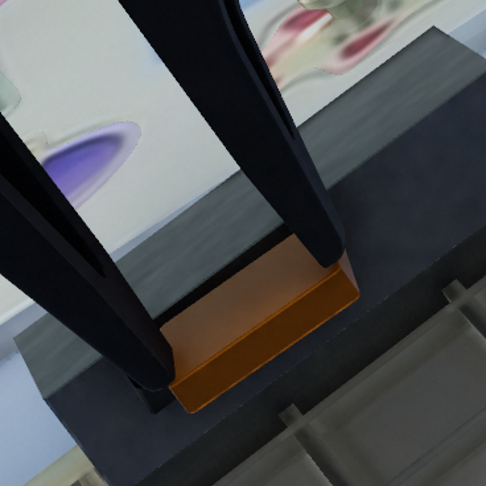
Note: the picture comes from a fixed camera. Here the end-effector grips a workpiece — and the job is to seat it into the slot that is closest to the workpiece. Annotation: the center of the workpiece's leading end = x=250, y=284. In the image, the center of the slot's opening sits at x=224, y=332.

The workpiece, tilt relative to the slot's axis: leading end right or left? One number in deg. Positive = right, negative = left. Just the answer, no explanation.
5

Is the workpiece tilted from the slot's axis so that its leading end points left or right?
right

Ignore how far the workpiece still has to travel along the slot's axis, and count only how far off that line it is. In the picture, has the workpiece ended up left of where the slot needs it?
No

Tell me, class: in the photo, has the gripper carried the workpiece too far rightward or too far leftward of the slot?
It has carried it too far rightward.

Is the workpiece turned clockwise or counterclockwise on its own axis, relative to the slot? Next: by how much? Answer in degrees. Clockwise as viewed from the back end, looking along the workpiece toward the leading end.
0°

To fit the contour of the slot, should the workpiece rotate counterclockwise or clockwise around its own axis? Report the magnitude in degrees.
0°

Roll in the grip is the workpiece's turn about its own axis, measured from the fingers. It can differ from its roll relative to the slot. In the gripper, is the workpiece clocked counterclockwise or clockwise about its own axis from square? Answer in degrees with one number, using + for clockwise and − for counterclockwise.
1

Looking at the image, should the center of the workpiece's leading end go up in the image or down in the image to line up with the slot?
down

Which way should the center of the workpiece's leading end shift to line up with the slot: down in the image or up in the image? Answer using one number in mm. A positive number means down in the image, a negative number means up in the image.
7.2

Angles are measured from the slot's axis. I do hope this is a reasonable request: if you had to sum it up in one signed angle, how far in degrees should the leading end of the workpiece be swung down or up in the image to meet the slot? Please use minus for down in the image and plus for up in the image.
-5°

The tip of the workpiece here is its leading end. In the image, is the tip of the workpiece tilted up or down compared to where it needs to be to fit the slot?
up
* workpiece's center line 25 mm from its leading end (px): x=264, y=340
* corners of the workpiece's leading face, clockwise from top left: x=158, y=327, x=322, y=212, x=343, y=240, x=179, y=355
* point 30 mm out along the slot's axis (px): x=261, y=381
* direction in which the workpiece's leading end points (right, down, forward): [-0.03, -0.28, 0.96]

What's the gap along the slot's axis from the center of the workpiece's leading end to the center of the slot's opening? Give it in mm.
Unclear from nearly end-on: probably 0 to 14 mm. A look from the side would help.
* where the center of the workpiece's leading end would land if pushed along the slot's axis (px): x=244, y=277
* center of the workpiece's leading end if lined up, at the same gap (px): x=230, y=339
